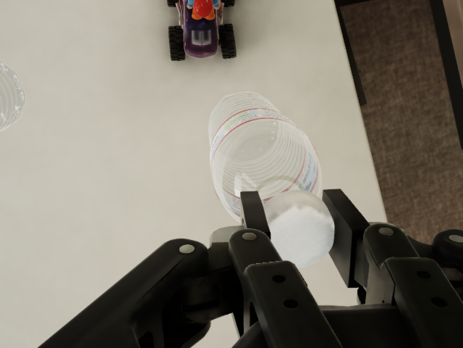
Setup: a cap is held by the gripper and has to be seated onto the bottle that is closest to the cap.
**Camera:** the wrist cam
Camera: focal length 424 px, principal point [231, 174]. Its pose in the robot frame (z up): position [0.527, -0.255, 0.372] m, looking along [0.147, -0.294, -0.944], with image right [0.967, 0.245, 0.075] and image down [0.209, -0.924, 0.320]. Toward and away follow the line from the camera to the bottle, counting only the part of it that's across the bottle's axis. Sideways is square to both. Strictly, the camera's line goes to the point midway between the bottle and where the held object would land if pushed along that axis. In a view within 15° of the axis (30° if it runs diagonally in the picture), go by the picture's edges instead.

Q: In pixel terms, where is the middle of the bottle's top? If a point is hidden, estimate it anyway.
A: [283, 211]
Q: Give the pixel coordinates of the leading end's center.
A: [292, 222]
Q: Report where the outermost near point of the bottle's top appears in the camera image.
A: [274, 191]
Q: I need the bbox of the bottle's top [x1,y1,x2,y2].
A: [259, 188, 307, 233]
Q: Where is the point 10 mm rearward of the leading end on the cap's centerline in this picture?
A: [298, 236]
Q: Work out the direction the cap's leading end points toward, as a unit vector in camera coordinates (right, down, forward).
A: [-0.06, -0.39, 0.92]
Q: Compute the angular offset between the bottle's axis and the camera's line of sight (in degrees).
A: 26°
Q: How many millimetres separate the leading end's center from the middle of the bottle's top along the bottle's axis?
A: 31.8 mm
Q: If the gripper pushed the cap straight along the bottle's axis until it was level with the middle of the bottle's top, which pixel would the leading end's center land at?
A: [278, 192]
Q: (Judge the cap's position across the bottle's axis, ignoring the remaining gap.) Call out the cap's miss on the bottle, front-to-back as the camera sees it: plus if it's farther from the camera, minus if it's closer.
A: -9.6 mm
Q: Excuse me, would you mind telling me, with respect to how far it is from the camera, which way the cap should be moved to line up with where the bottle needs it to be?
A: Farther from the camera
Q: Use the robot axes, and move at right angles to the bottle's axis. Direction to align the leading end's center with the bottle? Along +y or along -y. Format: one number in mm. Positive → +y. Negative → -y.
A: -8.2
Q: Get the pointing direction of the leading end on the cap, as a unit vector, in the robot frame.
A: [0.00, 0.07, -1.00]
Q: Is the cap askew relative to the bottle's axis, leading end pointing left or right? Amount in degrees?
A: Right, 3°
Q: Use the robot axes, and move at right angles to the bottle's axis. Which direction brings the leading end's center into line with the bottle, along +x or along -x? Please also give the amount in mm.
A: +x, 5.2 mm
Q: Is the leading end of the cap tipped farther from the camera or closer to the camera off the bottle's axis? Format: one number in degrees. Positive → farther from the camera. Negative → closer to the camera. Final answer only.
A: -3
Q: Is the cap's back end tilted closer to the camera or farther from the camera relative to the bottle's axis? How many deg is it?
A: Farther, 3°
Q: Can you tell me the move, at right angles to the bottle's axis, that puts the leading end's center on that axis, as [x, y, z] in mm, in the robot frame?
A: [5.2, -8.2, 0.0]
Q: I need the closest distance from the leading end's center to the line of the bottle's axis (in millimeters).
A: 9.7 mm
